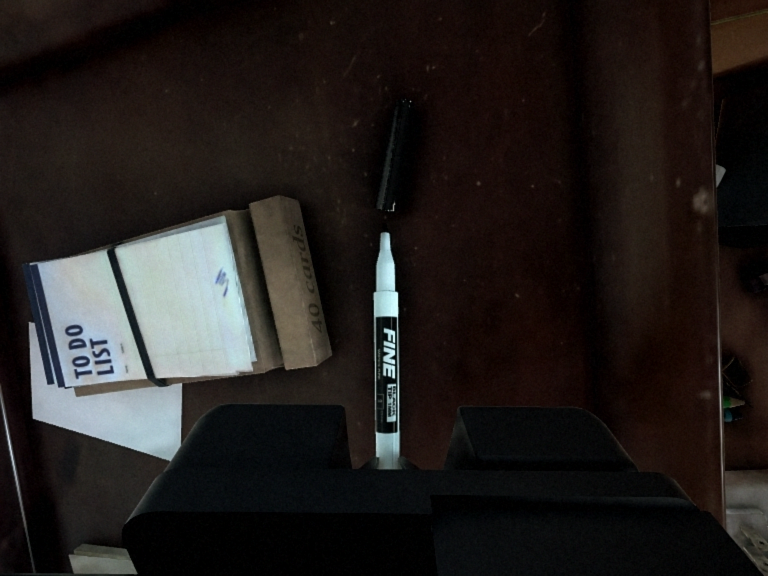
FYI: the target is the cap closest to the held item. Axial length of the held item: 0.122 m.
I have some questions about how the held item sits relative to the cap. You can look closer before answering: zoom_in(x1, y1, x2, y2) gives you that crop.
zoom_in(330, 180, 430, 280)
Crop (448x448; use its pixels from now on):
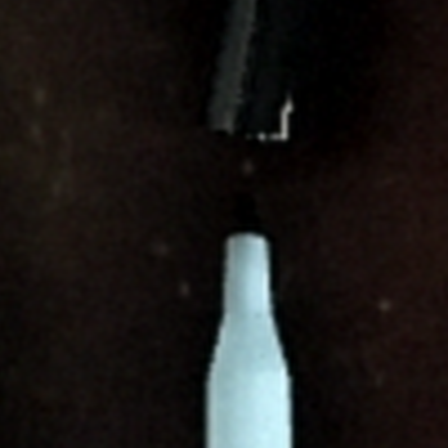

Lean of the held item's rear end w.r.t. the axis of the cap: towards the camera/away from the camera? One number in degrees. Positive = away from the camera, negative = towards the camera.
-20

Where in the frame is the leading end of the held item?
(246, 191)

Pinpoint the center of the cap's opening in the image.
(251, 139)

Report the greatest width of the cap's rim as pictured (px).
89 px

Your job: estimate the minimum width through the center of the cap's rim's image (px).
4 px

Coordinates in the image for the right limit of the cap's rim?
(295, 147)

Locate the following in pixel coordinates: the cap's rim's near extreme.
(251, 137)

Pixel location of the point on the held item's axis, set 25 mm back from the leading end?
(249, 425)

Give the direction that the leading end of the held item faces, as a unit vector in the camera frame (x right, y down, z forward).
[-0.01, -0.99, 0.17]

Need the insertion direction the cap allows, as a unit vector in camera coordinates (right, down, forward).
[0.18, -0.97, -0.17]

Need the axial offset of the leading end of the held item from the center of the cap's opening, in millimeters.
5.2 mm

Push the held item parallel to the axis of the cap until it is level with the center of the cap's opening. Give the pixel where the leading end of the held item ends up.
(254, 142)
